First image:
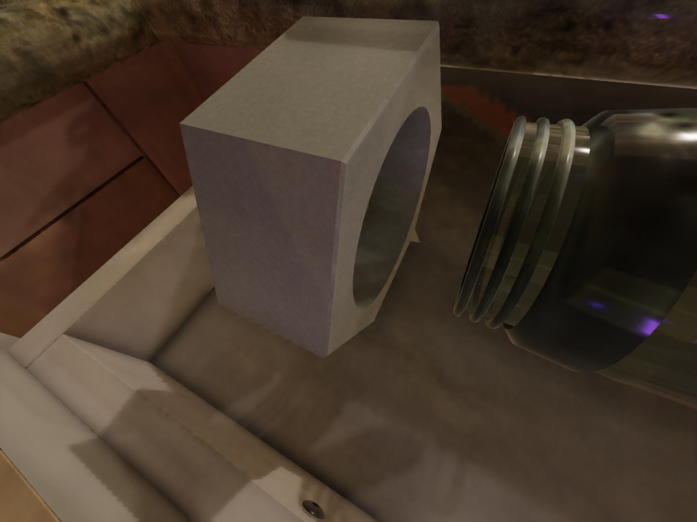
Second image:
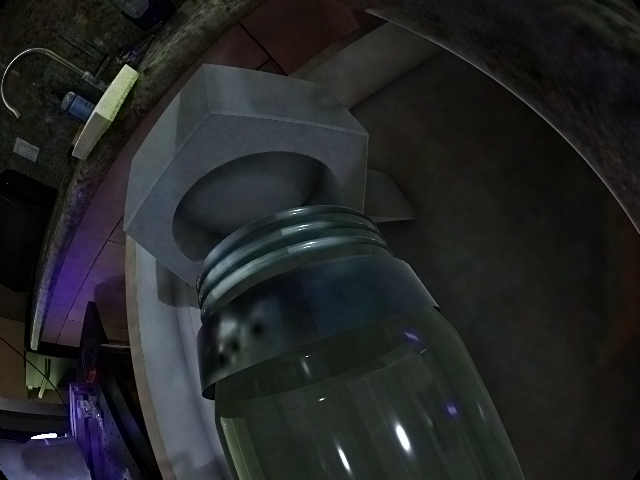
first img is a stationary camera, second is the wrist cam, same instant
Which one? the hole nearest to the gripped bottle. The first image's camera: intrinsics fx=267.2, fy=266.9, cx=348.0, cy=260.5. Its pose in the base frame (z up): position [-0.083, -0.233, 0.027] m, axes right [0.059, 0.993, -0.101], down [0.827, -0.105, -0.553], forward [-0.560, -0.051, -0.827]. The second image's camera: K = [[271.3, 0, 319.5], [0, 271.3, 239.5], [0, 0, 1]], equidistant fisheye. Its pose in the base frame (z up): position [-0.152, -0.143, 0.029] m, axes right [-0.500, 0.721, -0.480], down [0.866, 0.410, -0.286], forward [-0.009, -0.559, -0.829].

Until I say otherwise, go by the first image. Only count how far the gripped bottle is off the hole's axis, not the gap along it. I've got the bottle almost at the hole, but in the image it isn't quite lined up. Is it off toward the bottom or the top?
top
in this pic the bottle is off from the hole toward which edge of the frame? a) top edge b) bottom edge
a
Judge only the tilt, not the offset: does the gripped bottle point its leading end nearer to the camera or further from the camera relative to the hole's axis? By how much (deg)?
2.5 deg further
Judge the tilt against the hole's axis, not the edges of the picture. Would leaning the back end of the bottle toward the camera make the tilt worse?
Yes
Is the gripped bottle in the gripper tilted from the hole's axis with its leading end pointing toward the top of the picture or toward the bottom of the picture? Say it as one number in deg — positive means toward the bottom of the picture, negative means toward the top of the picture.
3.1
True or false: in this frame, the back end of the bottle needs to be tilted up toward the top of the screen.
False
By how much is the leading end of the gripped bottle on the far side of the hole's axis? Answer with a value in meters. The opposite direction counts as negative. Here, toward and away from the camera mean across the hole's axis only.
0.0031
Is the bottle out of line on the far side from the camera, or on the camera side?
On the far side from the camera, 3.1 mm.
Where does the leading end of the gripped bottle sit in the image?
[480, 223]
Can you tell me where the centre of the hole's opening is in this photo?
[396, 217]
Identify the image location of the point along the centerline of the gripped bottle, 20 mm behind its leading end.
[553, 239]
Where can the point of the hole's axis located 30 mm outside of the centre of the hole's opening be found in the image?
[487, 244]
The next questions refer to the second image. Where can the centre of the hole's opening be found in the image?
[260, 223]
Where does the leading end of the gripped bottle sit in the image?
[292, 273]
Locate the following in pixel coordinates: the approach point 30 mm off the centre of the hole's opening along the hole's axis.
[284, 292]
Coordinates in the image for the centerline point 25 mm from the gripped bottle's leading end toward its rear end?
[318, 344]
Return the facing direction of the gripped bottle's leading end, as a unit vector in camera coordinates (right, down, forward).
[-0.34, -0.77, 0.55]
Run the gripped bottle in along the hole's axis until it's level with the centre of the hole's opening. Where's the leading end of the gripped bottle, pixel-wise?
[269, 213]
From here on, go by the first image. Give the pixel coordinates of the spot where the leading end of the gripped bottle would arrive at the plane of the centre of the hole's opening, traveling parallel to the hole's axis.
[403, 202]
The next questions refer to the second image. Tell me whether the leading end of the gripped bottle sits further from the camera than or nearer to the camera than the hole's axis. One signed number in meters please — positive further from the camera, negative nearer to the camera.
-0.0044
